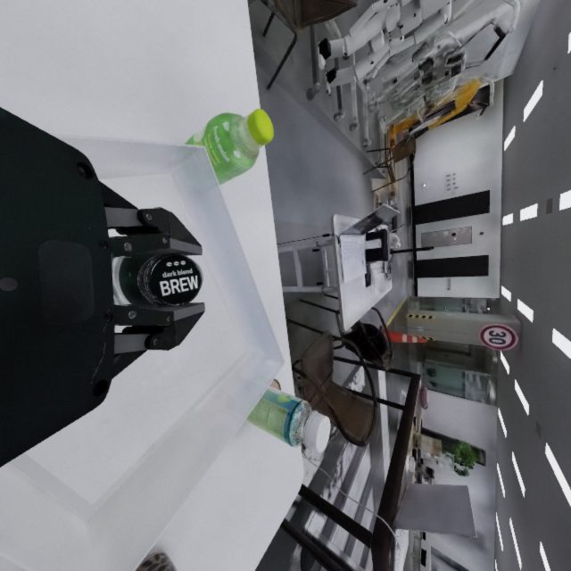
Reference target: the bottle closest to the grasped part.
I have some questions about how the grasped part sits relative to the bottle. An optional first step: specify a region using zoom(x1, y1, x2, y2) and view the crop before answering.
zoom(90, 220, 250, 380)
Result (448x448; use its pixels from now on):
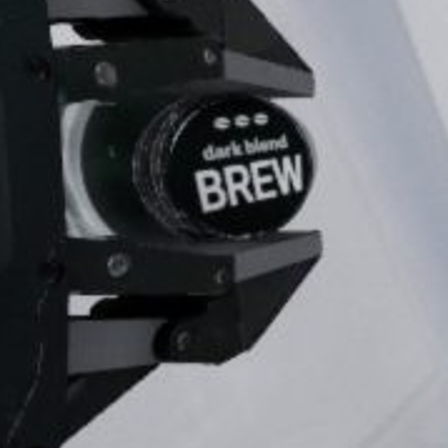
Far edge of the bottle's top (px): (317, 155)
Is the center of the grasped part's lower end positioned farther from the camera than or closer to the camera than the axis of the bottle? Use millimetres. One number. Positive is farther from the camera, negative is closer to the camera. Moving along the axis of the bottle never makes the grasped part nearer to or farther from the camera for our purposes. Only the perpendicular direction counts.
-15.0
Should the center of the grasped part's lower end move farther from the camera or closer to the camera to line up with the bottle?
Farther
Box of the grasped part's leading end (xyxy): [130, 96, 282, 239]
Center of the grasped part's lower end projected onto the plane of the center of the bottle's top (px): (209, 168)
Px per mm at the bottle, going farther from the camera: 3.4
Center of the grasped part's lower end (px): (214, 167)
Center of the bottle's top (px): (264, 159)
